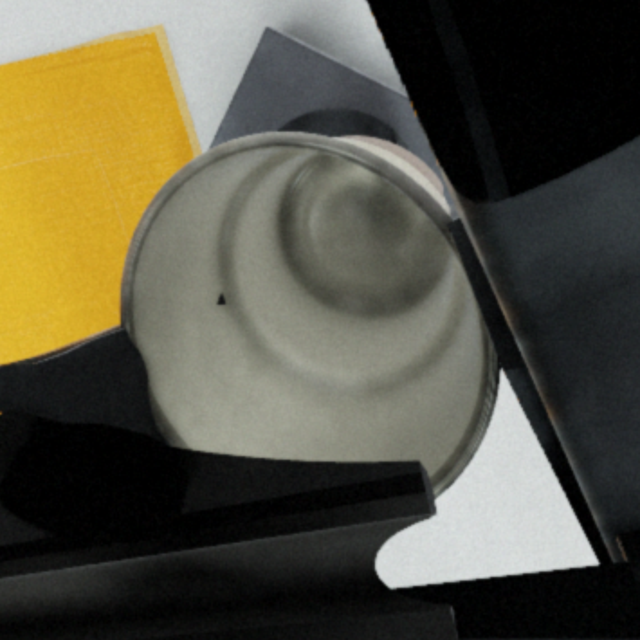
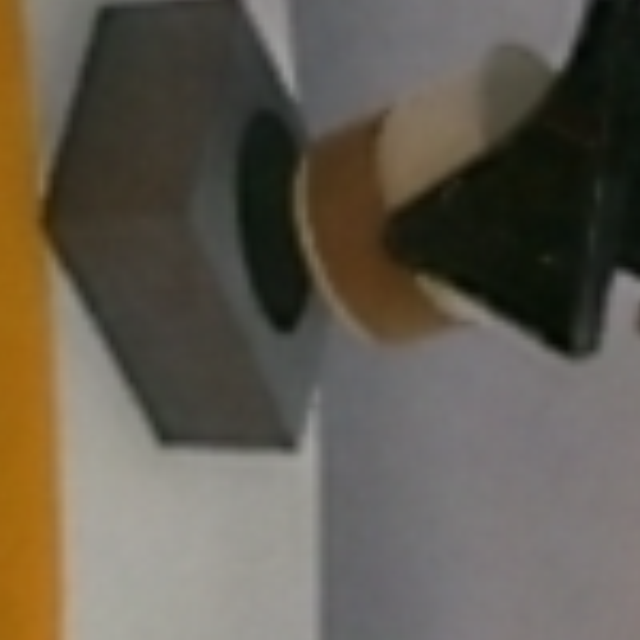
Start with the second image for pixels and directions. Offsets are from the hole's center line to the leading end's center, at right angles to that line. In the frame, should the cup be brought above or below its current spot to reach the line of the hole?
Above

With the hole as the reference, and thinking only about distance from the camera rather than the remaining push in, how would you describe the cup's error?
Further from the camera than the target

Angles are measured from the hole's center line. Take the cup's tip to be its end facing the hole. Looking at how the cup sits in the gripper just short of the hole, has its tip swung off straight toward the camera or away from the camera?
Its tip has swung 13° away from the camera.

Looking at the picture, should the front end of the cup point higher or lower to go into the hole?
higher
